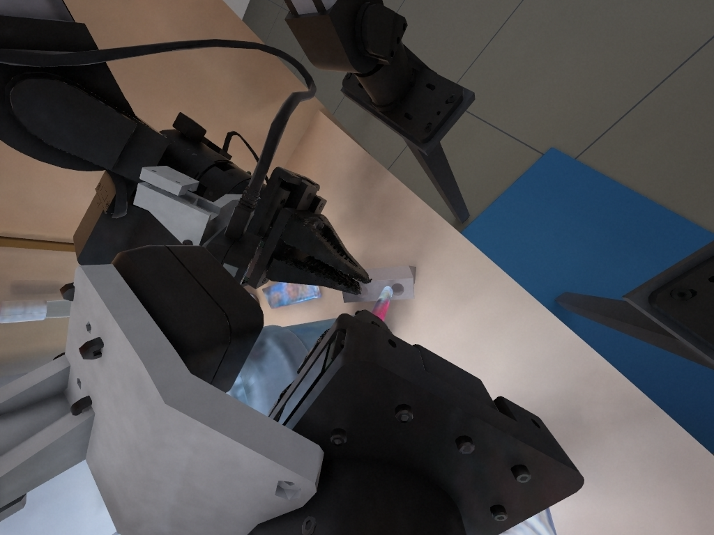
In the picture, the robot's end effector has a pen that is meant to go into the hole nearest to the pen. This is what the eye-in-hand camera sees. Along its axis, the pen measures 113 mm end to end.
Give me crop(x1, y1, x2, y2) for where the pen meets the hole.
crop(340, 230, 440, 330)
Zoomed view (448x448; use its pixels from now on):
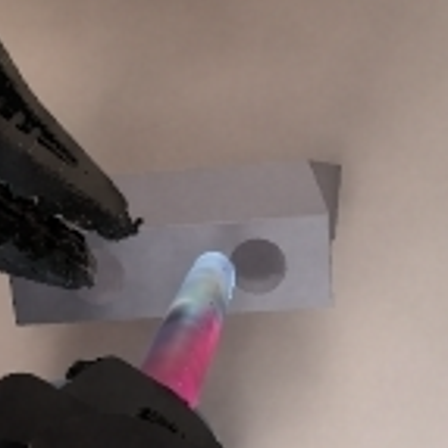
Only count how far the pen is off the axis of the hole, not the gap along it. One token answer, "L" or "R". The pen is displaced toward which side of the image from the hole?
L
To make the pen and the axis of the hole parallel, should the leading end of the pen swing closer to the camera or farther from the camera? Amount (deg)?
7 degrees closer
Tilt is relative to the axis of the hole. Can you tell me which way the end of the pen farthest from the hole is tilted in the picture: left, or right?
Left
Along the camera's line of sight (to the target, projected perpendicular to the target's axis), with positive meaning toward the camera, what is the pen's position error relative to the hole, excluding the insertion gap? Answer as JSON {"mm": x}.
{"mm": 5.0}
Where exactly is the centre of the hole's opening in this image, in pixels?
[257, 266]
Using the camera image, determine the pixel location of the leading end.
[219, 260]
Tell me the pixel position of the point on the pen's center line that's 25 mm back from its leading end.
[205, 294]
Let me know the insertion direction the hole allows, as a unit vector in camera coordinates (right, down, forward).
[0.10, -0.32, 0.94]
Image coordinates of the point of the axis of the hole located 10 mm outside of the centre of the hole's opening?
[260, 283]
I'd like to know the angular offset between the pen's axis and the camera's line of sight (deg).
19
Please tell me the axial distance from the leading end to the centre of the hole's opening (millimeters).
4.9
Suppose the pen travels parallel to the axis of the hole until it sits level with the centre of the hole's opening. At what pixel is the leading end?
[218, 252]
